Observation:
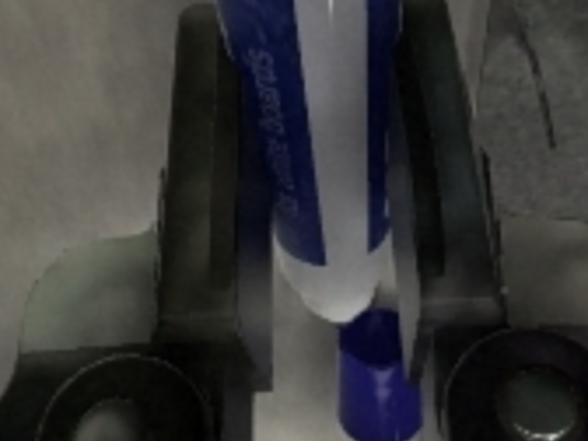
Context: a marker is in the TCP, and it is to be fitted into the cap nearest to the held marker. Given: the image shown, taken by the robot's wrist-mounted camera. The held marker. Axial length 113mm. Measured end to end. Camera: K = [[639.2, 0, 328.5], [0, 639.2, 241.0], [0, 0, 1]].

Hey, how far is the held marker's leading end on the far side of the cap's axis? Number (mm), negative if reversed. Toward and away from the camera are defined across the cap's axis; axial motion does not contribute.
-0.3

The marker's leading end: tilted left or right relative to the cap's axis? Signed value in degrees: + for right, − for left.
0

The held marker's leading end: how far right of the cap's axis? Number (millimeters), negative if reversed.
-6.6

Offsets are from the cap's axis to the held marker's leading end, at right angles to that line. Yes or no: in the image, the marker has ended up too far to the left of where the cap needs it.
Yes

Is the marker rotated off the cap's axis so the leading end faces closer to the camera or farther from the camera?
farther
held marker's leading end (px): (342,322)
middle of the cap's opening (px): (378,336)
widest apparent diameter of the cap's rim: 71 px
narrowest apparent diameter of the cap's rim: 53 px
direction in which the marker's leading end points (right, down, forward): [0.06, 0.54, 0.84]
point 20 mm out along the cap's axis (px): (376,256)
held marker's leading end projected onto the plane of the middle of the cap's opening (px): (344,339)
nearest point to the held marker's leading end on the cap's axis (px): (378,319)
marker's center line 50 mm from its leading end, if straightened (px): (322,67)
